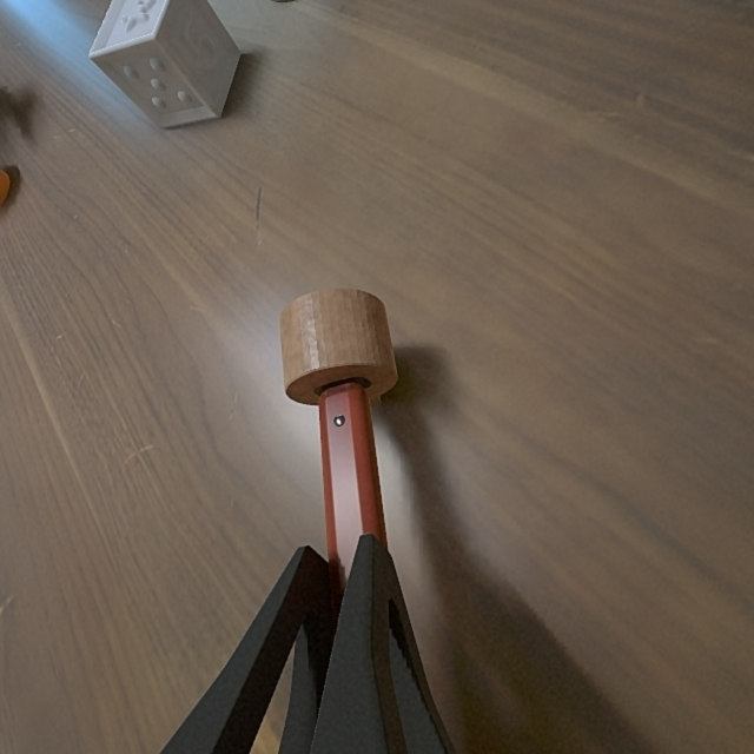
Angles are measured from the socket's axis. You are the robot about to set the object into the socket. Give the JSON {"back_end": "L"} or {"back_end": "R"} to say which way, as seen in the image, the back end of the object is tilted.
{"back_end": "L"}

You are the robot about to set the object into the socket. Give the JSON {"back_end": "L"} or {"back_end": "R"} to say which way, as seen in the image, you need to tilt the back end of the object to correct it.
{"back_end": "R"}

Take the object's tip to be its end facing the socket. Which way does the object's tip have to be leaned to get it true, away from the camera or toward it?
Toward

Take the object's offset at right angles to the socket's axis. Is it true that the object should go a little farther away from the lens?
Yes

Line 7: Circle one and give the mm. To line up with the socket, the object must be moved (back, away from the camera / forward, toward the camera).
Back, away from the camera, 2.3 mm
